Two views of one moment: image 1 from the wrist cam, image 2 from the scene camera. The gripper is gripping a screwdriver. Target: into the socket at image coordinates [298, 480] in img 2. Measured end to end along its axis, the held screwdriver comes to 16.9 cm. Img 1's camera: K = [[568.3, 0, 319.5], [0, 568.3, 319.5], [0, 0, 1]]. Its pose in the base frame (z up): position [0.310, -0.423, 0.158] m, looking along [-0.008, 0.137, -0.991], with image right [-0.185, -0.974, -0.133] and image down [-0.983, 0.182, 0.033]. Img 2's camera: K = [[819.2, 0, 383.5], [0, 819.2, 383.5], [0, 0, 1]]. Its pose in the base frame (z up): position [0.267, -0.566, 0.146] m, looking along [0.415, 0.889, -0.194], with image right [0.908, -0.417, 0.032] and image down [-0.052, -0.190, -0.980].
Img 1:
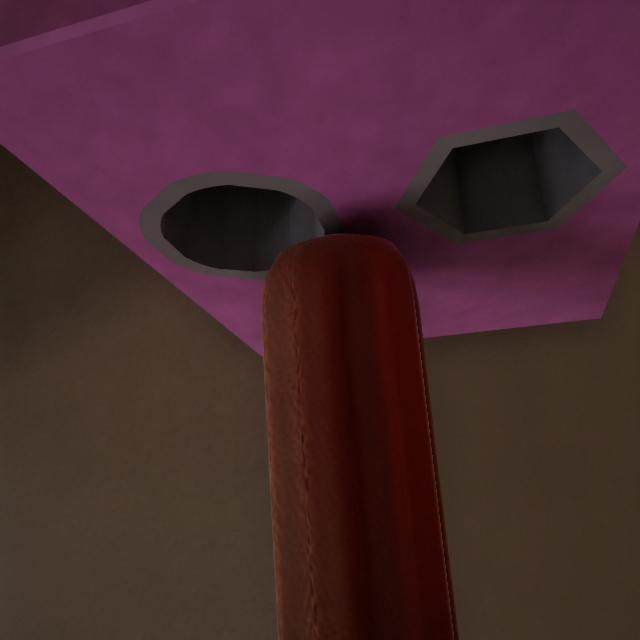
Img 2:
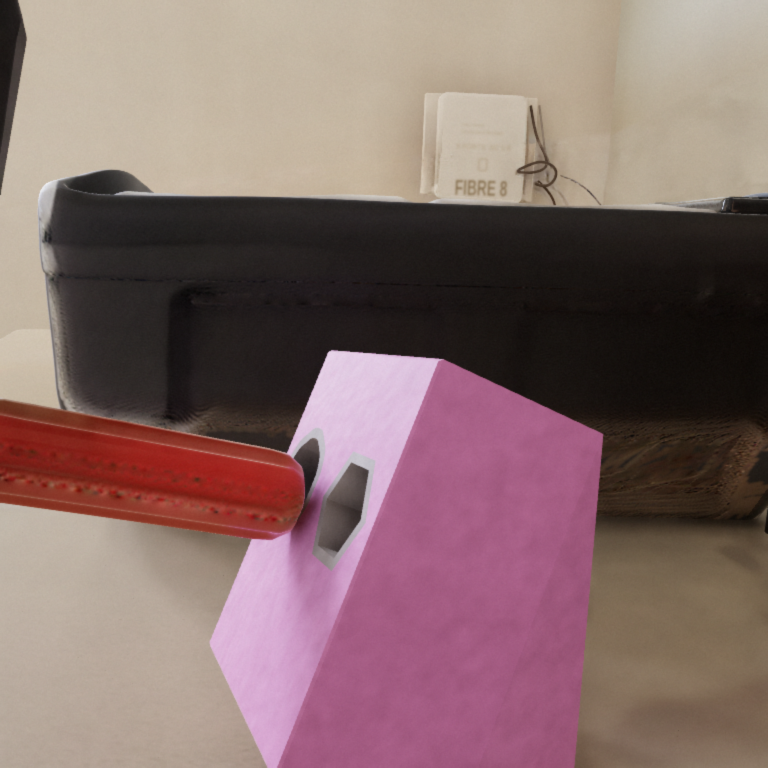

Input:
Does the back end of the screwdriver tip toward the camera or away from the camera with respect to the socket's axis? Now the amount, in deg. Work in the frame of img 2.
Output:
0°
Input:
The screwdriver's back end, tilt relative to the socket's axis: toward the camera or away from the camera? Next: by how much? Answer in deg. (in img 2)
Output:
0°
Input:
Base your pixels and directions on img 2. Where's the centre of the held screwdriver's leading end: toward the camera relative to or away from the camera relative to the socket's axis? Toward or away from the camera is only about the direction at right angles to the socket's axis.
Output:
toward
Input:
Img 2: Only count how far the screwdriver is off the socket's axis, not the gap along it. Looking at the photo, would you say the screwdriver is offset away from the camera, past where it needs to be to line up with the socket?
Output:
No
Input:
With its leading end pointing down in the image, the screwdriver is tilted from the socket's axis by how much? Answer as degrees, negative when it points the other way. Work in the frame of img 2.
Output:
-10
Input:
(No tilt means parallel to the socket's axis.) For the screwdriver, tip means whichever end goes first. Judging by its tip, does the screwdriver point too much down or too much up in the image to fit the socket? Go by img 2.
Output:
up
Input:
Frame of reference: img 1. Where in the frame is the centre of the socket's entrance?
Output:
(243, 234)
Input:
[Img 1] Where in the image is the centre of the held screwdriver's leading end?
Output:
(334, 242)
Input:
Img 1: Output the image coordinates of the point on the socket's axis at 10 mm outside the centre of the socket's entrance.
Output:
(239, 310)
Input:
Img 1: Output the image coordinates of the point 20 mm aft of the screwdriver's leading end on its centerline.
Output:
(349, 413)
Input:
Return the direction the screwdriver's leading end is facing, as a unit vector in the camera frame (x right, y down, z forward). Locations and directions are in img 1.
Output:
[-0.08, -0.97, 0.23]
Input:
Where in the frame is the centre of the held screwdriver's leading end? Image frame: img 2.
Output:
(300, 500)
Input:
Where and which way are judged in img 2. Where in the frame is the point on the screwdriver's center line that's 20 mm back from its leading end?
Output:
(202, 484)
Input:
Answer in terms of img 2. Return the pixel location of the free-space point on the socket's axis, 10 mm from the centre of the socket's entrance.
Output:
(255, 464)
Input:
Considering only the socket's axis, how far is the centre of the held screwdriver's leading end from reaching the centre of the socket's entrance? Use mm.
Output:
1 mm
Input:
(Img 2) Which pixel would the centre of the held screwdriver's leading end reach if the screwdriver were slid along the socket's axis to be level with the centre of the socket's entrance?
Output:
(306, 502)
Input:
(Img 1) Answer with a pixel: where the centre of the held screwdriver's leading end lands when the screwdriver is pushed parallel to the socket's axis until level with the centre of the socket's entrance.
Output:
(334, 232)
